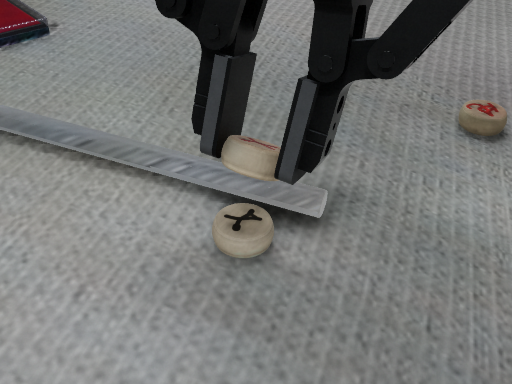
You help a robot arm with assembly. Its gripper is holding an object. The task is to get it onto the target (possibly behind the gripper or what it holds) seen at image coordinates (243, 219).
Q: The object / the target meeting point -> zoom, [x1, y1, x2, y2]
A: [160, 120, 330, 290]
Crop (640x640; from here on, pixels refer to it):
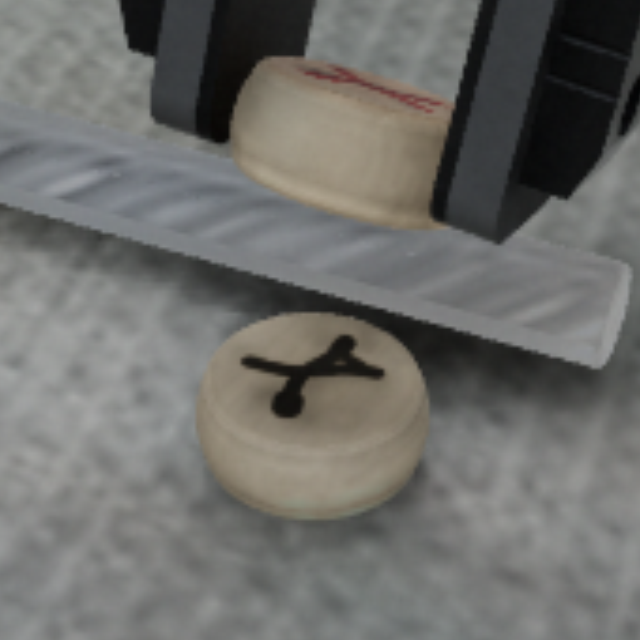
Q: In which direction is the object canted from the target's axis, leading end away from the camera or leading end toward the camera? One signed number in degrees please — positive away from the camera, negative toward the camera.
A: -24
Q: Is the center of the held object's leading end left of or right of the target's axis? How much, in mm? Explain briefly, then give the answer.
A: Leading end at (342, 195), target at (313, 374)
Gap along the axis ≈ 24.3 mm
Pushed straight on, it lands at (336, 382)
Its miss has a component of 22.9 px right
Scale that way ≈ 9.37 px/mm
Offset = 22.9 / 9.37 = 2.4 mm
So: right, 2.4 mm
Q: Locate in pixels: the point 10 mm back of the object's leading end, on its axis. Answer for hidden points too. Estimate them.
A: (370, 99)
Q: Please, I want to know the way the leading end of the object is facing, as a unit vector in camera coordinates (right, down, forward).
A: [-0.27, 0.94, 0.22]
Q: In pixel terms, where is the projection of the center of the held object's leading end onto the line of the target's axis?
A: (318, 187)
